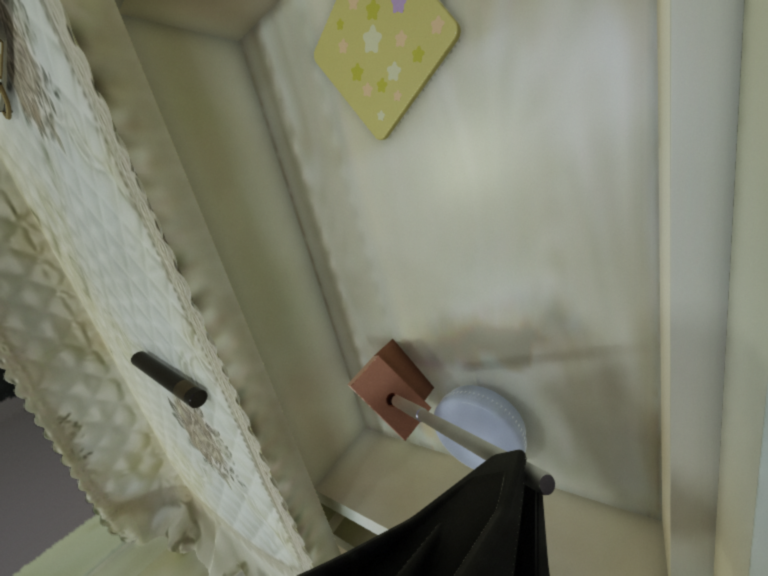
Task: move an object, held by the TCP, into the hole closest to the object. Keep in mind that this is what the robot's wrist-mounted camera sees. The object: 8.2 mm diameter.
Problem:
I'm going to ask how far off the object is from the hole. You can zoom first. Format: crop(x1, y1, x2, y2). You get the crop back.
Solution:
crop(340, 350, 440, 450)
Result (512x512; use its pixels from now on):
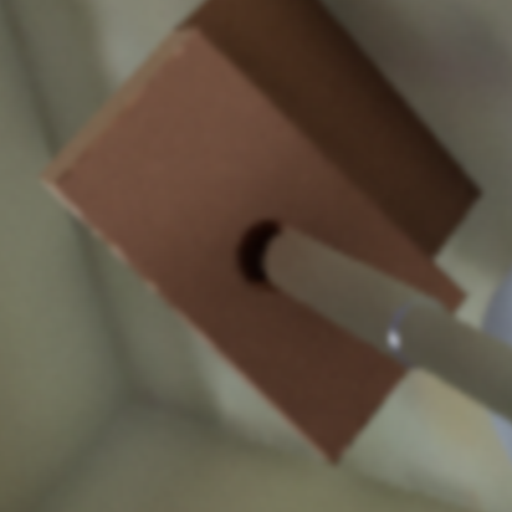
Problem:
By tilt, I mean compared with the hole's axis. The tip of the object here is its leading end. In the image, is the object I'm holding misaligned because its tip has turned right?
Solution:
No
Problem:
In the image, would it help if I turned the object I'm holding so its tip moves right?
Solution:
Yes
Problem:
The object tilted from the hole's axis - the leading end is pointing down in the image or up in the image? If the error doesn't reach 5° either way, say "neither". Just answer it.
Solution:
neither
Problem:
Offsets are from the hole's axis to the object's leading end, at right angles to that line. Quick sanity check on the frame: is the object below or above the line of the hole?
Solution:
Above
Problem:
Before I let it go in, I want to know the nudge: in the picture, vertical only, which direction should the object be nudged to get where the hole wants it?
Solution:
Down
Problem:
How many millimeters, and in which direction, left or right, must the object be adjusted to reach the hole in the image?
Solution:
2.8 mm, right
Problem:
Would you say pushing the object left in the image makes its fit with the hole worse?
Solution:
Yes
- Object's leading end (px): (290, 260)
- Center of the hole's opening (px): (270, 255)
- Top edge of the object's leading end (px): (290, 231)
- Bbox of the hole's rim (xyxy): [237, 219, 303, 291]
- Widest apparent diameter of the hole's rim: 72 px
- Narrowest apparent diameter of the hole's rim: 66 px
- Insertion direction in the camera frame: [-0.21, 0.23, 0.95]
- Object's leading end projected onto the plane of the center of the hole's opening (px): (253, 244)
